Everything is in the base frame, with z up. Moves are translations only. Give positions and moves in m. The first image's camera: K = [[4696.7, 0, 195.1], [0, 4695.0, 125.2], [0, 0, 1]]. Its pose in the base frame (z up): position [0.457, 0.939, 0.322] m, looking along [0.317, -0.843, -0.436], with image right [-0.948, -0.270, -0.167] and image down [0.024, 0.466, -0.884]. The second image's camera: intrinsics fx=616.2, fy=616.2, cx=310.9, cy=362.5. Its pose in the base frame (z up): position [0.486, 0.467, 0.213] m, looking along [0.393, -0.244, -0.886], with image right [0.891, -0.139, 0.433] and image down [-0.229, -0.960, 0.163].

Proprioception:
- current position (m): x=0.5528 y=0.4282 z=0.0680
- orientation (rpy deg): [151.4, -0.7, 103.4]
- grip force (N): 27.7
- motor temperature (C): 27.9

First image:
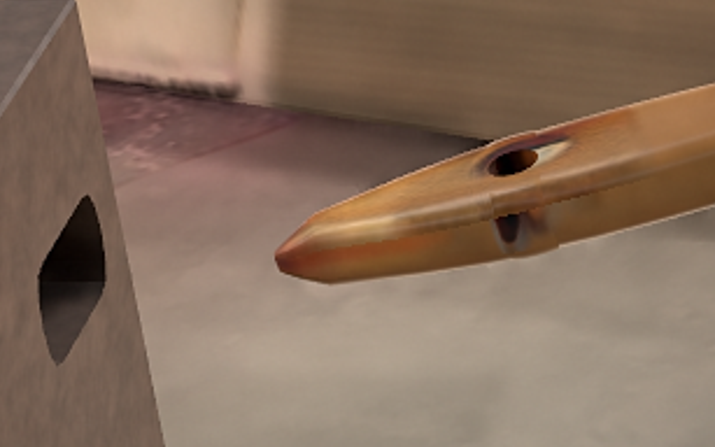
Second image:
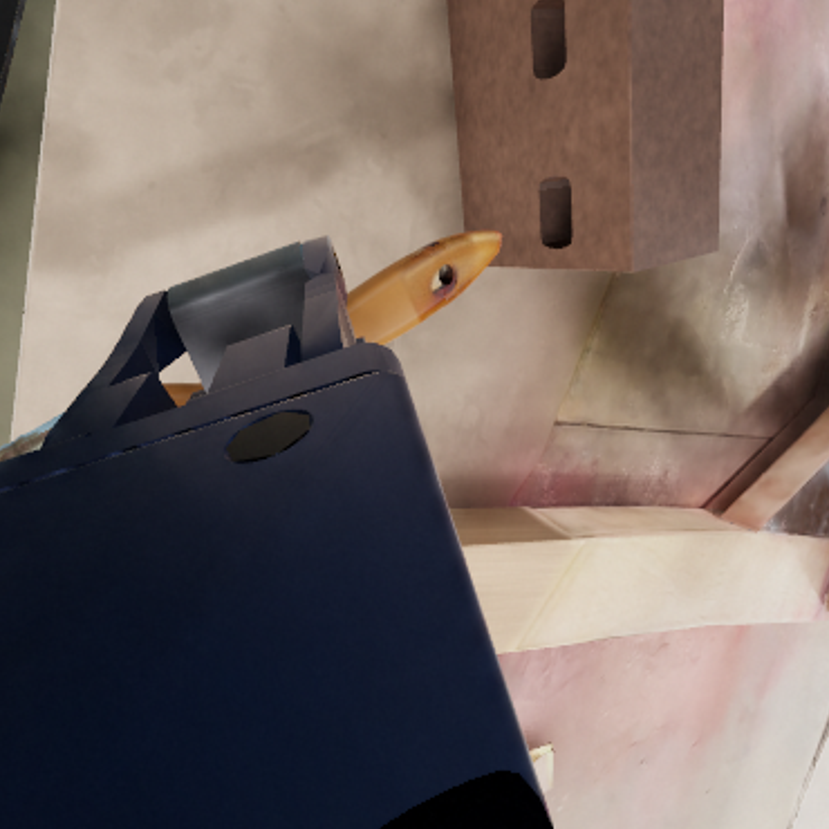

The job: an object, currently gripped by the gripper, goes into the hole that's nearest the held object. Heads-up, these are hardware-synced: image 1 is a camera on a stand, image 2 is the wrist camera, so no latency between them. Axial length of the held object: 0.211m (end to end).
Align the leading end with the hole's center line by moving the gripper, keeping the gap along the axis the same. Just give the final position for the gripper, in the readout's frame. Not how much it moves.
x=0.5528 y=0.4322 z=0.0681
